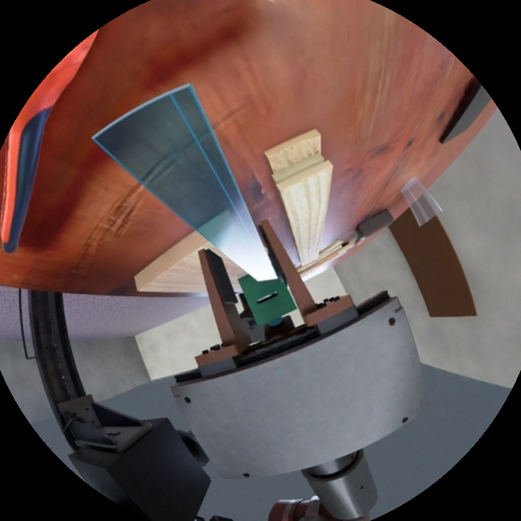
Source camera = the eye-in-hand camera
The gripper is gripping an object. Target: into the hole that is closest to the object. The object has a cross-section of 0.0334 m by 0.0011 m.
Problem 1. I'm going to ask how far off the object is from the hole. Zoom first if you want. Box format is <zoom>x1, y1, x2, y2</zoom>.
<zoom>220, 230, 320, 330</zoom>
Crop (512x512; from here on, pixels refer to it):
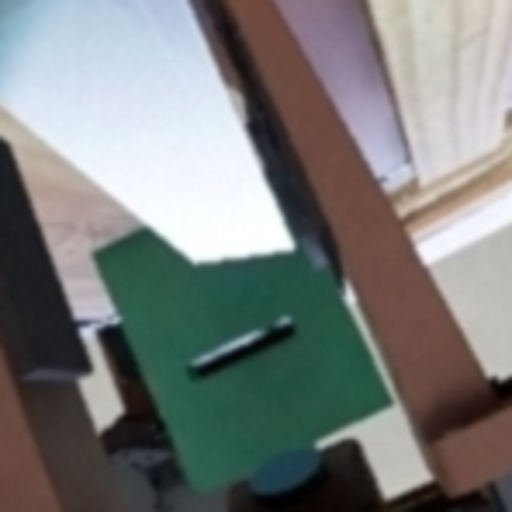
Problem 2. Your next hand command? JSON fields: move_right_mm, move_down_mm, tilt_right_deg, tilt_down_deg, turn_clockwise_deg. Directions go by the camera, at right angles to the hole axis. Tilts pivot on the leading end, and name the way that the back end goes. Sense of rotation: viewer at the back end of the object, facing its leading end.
{"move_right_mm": -1.7, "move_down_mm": 32.0, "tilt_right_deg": -1, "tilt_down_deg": 0, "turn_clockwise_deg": -18}
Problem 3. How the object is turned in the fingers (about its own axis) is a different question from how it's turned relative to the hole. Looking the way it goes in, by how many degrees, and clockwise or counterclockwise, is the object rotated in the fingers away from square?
It's rotated 16.0° clockwise away from square.
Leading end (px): (244, 253)
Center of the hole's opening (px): (240, 350)
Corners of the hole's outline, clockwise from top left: (184, 365), (289, 316), (297, 334), (192, 383)
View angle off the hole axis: 7.1°
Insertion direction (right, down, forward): [0.15, 0.22, 0.96]
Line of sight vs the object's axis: 9.5°
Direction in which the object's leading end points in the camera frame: [0.14, 0.22, 0.96]
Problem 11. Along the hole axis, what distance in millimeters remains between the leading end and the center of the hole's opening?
Unclear from nearly end-on: roughly 0 to 22 mm. A look from the side would settle it.
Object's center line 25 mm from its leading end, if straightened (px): (234, 243)
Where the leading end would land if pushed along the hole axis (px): (245, 254)
